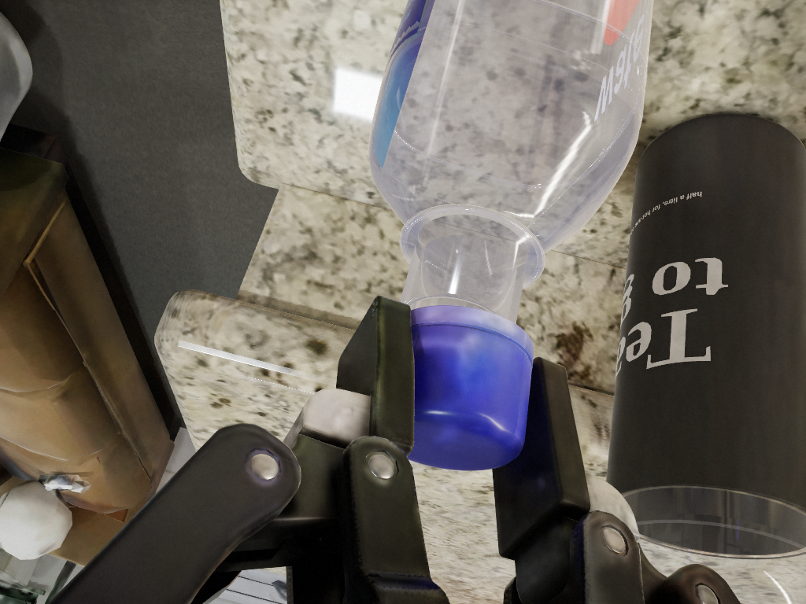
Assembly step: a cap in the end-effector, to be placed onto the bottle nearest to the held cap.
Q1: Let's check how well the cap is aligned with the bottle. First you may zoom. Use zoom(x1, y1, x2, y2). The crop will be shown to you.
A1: zoom(320, 230, 580, 490)
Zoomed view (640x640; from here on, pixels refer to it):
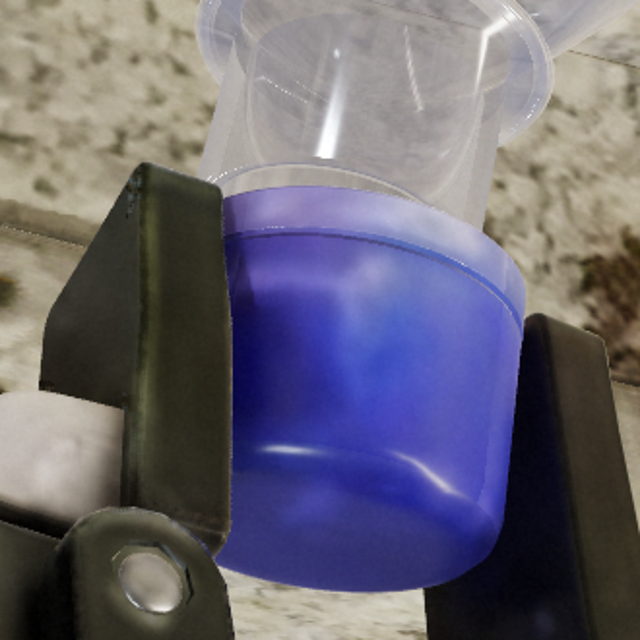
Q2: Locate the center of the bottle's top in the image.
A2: (331, 236)
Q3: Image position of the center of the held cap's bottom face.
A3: (344, 278)
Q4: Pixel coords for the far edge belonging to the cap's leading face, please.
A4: (326, 355)
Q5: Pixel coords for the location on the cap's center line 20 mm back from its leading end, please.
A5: (314, 495)
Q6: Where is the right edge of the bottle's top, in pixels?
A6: (476, 268)
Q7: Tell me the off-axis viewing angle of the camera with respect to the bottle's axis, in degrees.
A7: 60°
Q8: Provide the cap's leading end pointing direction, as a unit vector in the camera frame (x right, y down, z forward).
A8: [0.16, -0.85, 0.51]
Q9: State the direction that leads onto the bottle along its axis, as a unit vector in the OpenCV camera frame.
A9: [0.22, -0.83, 0.51]
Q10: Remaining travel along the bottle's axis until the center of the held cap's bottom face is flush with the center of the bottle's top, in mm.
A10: 3.9 mm
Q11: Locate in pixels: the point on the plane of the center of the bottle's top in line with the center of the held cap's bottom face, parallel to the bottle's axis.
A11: (353, 239)
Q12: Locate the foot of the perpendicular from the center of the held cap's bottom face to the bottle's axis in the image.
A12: (323, 275)
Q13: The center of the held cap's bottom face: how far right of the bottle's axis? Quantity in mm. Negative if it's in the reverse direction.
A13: +1.8
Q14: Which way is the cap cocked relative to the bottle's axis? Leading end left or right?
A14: left
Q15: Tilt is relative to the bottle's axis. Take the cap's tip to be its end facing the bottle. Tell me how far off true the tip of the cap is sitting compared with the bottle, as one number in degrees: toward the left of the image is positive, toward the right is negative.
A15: 4°
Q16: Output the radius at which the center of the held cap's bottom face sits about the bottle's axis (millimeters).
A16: 1.9 mm
